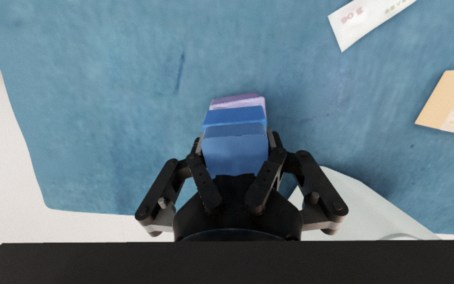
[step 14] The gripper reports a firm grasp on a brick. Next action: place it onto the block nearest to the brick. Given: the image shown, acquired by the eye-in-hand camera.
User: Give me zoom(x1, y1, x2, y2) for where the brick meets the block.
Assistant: zoom(170, 60, 290, 180)
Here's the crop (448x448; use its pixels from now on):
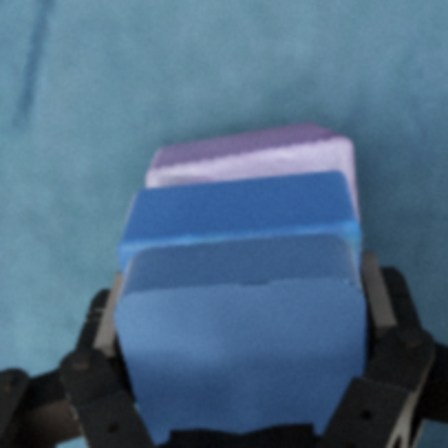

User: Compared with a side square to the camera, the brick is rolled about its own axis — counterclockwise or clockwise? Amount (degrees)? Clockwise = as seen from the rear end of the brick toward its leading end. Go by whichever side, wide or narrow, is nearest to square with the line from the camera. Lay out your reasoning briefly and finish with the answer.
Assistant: Across its leading end, its midline runs from (151, 276) to (347, 261)
Square to the camera, that would run from (149, 268) to (346, 270)
So it's rolled about 6° counterclockwise
Answer: 6° counterclockwise

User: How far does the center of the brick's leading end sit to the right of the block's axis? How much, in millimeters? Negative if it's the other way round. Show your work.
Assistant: Leading end at (247, 269), block at (262, 256)
Gap along the axis ≈ 15.3 mm
Pushed straight on, it lands at (243, 256)
Its miss has a component of 17.9 px left
Scale that way ≈ 2.89 px/mm
Offset = 17.9 / 2.89 = 6.2 mm
Answer: -6.2

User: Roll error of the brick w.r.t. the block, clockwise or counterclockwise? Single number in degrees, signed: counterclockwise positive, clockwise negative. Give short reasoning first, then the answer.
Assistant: Across its leading end, its midline runs from (151, 276) to (347, 261)
Matched to the block, that would run from (151, 279) to (347, 258)
So it's rolled about 2° clockwise
Answer: -2

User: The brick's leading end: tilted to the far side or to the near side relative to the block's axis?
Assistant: near side

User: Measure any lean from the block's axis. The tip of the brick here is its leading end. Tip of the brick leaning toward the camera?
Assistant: Yes

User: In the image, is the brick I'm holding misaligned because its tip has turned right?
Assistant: Yes

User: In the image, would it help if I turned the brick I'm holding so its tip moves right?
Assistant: No
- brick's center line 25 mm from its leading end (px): (246, 316)
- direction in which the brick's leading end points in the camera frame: [0.05, -0.59, 0.80]
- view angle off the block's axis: 17°
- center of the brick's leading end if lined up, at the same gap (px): (267, 268)
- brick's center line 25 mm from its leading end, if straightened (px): (254, 294)
